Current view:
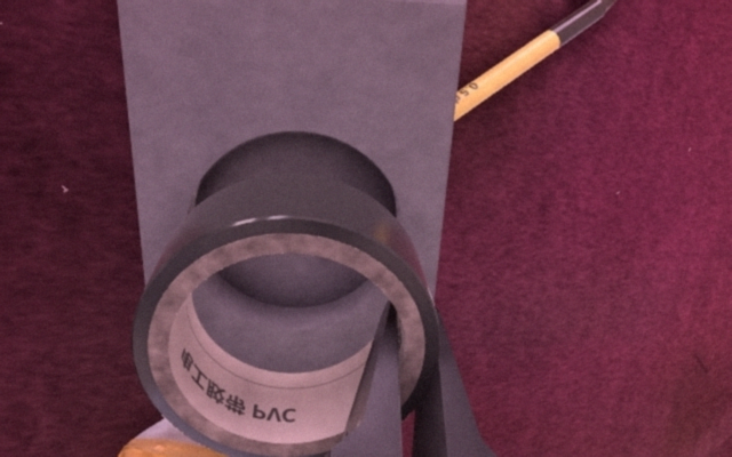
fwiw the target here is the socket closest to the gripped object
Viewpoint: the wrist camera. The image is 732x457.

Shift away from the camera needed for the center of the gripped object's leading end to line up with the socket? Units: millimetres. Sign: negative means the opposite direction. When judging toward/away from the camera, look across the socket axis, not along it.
-0.7

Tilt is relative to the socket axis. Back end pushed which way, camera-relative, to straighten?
Toward the camera.

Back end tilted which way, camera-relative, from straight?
Away from the camera.

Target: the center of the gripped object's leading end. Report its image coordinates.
(293, 294)

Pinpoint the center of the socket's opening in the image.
(296, 237)

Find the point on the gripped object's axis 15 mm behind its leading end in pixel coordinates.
(290, 335)

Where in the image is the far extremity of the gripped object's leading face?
(289, 395)

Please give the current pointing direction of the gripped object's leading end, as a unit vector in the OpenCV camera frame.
[-0.08, -0.43, 0.90]

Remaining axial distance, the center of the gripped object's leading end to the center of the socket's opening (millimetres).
30.6 mm

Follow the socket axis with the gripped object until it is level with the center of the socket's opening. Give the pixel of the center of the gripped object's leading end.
(295, 239)

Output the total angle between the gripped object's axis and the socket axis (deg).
4
